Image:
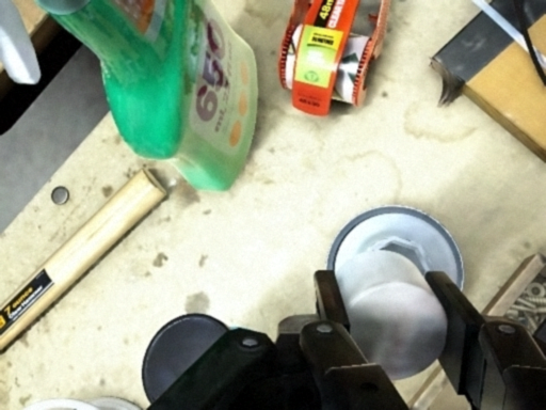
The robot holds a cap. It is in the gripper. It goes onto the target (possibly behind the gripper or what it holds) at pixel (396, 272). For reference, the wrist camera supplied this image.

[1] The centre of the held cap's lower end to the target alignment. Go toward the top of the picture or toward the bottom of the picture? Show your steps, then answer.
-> Leading end at [376, 293], target at [396, 272]
Gap along the axis ≈ 19.0 mm
Pushed straight on, it lands at [377, 292]
Its miss has a component of 20.0 px toward the bottom of the picture
Scale that way ≈ 2.71 px/mm
Offset = 20.0 / 2.71 = 7.4 mm
Answer: up
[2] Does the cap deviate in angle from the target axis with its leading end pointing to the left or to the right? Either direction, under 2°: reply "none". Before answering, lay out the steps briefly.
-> Leading end at [376, 293]
20 mm back along its center line: [389, 324]
If it were straight, that would be at [375, 296]
The difference has a component of 12.9 px to the right
At about 3.4 px/mm, that's 12.9 / 3.4 = 3.8 mm
Its tail end leans asin(3.8 / 20) = 11° that way, so its leading end points to the left
Answer: left
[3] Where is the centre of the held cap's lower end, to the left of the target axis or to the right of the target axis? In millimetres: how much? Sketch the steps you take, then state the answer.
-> Leading end at [376, 293], target at [396, 272]
Gap along the axis ≈ 19.0 mm
Pushed straight on, it lands at [377, 292]
Its miss has a component of 19.7 px to the left
Scale that way ≈ 2.74 px/mm
Offset = 19.7 / 2.74 = 7.2 mm
Answer: left, 7.2 mm
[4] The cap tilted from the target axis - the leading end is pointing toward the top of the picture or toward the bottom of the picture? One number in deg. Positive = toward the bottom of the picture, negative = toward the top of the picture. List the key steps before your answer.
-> Leading end at [376, 293]
20 mm back along its center line: [389, 324]
If it were straight, that would be at [375, 296]
The difference has a component of 28.3 px toward the bottom of the picture
At about 3.4 px/mm, that's 28.3 / 3.4 = 8.3 mm
Its tail end leans asin(8.3 / 20) = 25° that way, so its leading end points toward the top of the picture
Answer: -25
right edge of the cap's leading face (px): [424, 290]
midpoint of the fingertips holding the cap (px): [376, 296]
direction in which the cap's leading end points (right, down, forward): [0.00, -0.29, 0.96]
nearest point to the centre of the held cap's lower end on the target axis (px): [397, 271]
